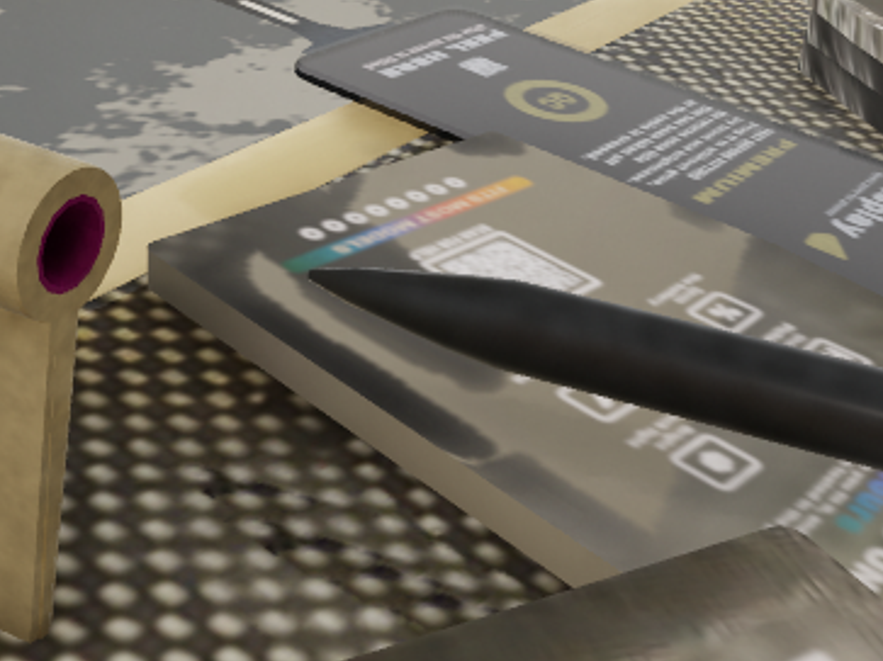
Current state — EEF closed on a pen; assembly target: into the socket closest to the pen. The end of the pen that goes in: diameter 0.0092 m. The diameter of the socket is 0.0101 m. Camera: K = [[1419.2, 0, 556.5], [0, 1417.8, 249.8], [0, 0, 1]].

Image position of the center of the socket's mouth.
[72, 244]
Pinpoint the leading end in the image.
[310, 274]
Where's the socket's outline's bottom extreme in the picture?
[55, 287]
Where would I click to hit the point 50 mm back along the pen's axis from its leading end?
[778, 393]
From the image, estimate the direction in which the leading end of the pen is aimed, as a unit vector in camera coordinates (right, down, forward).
[-0.92, -0.21, 0.32]
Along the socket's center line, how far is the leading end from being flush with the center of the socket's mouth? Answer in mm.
29.6 mm
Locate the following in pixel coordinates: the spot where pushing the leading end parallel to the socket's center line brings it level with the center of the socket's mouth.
[73, 194]
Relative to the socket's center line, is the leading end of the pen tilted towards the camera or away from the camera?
Away
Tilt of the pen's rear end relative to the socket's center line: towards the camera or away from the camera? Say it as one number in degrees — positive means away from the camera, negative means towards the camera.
-4.5
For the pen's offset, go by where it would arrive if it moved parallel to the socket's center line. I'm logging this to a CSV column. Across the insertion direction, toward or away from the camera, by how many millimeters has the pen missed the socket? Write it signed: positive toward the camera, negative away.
3.3
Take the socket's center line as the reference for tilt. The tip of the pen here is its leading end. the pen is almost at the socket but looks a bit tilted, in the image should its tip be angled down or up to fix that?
its tip should be angled up.
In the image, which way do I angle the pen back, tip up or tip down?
Tip up
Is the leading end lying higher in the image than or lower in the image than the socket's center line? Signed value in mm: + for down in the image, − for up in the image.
-5.3
